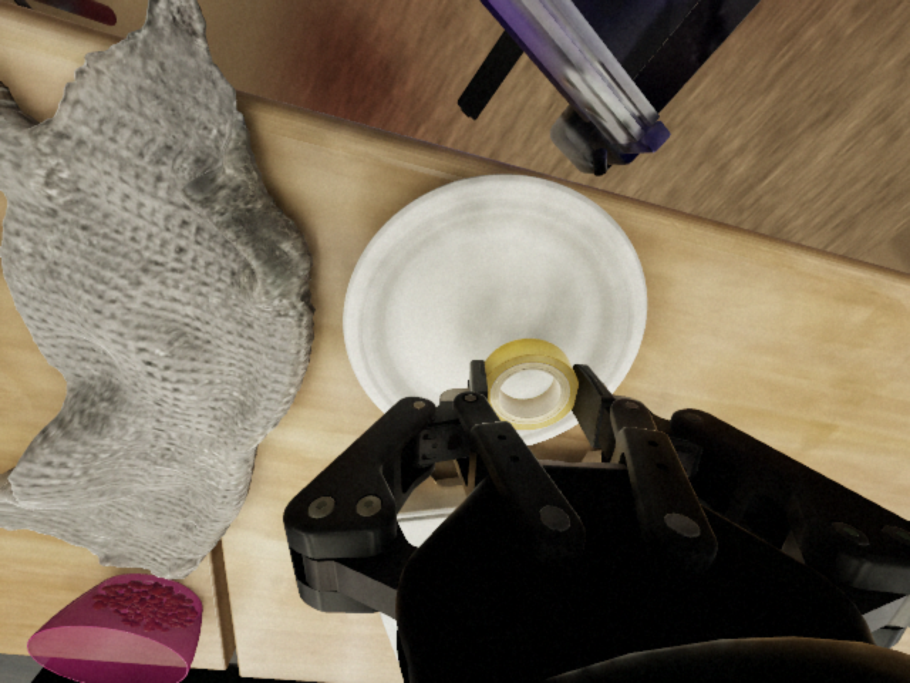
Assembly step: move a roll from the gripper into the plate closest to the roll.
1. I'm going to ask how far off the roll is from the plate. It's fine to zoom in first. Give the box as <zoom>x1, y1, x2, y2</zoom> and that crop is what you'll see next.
<zoom>280, 30, 770, 520</zoom>
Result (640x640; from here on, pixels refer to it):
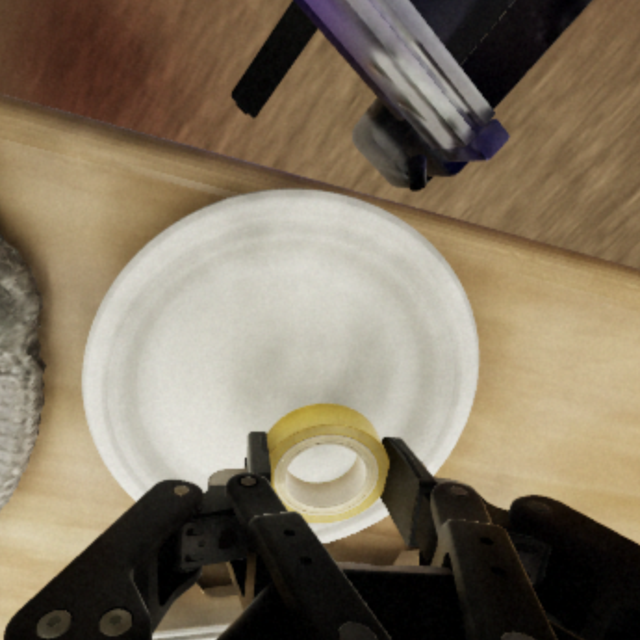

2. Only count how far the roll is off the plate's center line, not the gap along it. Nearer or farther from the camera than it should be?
farther

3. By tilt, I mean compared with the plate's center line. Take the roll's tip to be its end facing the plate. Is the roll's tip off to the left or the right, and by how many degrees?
The right, 4°

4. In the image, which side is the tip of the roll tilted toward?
Right
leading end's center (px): [319, 453]
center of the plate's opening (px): [281, 410]
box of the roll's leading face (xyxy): [261, 402, 379, 498]
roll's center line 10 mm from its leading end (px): [323, 469]
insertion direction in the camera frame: [-0.02, -0.47, 0.88]
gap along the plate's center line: 10 mm
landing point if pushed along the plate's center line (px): [314, 439]
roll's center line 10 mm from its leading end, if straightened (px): [325, 468]
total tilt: 4°
